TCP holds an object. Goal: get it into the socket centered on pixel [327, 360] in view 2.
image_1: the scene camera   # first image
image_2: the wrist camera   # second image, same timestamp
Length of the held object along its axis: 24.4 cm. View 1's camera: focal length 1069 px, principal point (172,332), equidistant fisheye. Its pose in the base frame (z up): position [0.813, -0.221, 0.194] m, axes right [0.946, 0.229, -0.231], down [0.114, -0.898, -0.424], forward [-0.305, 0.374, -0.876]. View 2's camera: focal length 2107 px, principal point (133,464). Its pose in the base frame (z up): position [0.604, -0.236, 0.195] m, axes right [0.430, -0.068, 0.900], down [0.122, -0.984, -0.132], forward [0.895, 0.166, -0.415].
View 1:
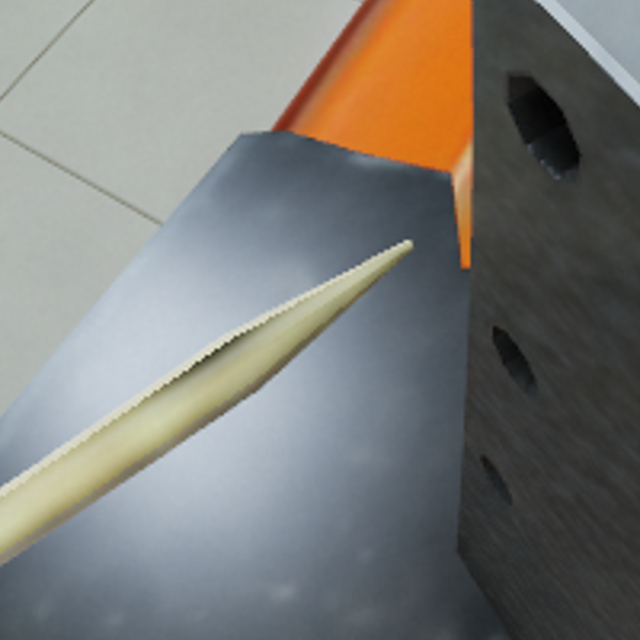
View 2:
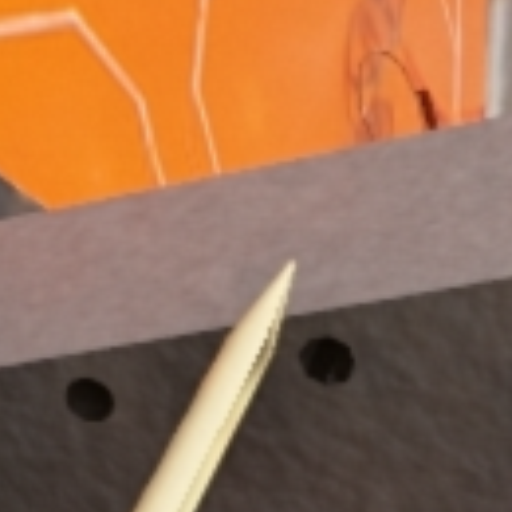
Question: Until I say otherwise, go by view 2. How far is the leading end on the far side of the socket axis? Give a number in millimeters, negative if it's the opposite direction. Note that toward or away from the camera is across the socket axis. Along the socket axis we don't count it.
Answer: -10

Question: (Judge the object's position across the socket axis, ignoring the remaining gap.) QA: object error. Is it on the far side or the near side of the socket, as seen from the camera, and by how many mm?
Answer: Near side, 10 mm

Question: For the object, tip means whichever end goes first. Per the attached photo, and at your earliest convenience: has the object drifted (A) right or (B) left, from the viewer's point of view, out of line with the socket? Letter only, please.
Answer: B

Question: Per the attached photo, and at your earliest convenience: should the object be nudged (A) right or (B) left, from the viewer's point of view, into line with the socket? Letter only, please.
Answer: A

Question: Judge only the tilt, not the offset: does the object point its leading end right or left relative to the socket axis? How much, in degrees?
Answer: 1 degree right

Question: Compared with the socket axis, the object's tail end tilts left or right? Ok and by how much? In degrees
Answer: 1 degree left

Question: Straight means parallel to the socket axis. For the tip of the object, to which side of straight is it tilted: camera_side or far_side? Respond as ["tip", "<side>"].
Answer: ["tip", "camera_side"]

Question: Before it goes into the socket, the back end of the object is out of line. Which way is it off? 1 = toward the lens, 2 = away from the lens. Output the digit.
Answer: 2
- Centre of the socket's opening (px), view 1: (514,362)
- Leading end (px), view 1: (411,243)
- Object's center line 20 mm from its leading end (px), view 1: (197,392)
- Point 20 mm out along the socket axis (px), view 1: (278,504)
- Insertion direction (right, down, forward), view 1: [0.87, -0.50, 0.01]
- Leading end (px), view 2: (291,264)
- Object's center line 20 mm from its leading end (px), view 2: (235,373)
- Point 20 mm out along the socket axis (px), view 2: (285,462)
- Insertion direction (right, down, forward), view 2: [0.28, -0.55, 0.79]
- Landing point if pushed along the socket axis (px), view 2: (294,259)
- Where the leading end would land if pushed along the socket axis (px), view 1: (422,237)
